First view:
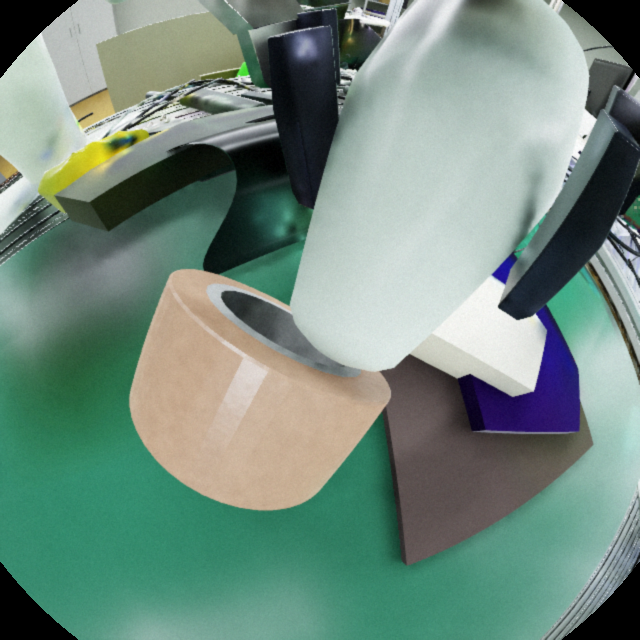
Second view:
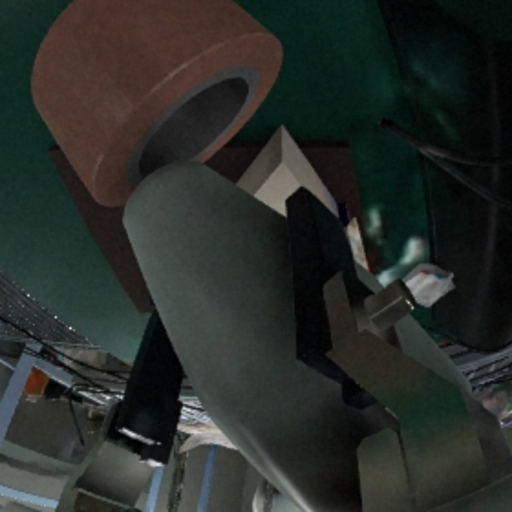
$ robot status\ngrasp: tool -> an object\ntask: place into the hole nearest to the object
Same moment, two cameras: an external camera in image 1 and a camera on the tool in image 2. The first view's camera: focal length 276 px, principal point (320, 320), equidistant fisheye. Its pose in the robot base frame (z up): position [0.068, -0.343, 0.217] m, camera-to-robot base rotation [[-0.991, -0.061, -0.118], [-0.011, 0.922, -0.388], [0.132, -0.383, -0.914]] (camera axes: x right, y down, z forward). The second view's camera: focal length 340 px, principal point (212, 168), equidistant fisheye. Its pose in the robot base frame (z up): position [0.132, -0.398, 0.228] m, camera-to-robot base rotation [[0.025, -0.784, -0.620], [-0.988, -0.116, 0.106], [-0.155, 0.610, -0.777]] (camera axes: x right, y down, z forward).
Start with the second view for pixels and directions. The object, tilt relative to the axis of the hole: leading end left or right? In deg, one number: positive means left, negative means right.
-1
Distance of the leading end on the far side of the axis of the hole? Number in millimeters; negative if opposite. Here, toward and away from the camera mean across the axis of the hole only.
+0.7
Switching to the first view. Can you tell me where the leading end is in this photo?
(329, 354)
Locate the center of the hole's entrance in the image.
(286, 325)
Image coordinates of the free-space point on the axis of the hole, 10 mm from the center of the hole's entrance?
(300, 300)
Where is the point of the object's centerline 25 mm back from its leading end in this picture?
(375, 278)
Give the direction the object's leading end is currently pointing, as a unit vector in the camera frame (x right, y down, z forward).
[-0.51, 0.85, 0.15]
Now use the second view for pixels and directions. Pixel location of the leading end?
(151, 178)
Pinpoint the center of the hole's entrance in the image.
(196, 130)
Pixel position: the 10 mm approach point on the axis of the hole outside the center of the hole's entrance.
(214, 151)
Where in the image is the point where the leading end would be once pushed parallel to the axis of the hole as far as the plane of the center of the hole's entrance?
(147, 172)
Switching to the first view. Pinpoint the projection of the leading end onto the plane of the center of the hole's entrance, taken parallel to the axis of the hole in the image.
(324, 361)
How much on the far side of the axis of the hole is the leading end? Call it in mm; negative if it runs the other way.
-16.0
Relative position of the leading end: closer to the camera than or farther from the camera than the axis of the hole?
Closer
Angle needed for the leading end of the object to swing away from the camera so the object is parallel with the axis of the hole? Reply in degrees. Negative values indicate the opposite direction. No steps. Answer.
-1
